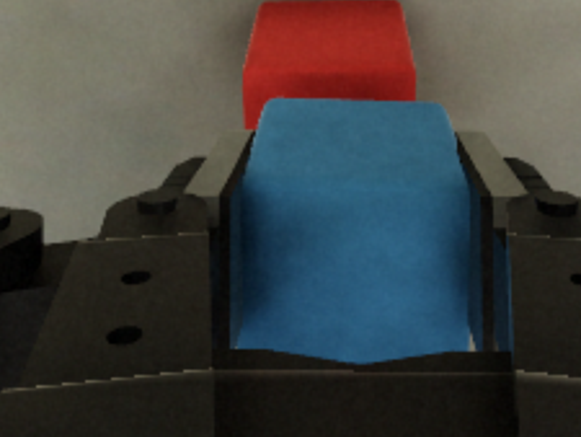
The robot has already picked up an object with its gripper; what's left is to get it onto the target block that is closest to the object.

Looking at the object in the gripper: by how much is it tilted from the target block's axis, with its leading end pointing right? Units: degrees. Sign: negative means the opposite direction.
+1
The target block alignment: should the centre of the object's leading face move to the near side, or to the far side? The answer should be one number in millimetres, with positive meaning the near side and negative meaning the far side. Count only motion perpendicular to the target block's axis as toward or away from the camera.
-1.6
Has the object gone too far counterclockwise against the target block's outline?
No
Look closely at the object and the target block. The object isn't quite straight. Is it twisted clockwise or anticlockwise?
clockwise
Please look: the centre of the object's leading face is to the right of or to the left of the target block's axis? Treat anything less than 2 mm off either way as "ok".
Right
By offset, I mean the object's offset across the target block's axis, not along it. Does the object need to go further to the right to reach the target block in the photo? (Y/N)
N
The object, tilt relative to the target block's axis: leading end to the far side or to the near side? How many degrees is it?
Far side, 10°
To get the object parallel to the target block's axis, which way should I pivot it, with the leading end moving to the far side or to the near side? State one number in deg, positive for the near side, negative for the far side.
+10
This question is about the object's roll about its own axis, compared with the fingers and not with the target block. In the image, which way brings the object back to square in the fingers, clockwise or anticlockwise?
anticlockwise
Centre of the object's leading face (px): [352, 192]
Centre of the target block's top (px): [330, 156]
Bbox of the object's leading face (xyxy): [263, 94, 444, 287]
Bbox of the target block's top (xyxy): [241, 71, 415, 235]
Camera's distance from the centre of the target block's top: 16.4 cm
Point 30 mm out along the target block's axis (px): [328, 265]
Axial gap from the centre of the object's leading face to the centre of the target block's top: 13.4 mm
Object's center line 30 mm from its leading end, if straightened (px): [356, 322]
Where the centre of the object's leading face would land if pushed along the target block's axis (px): [351, 149]
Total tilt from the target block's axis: 10°
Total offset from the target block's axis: 4.7 mm
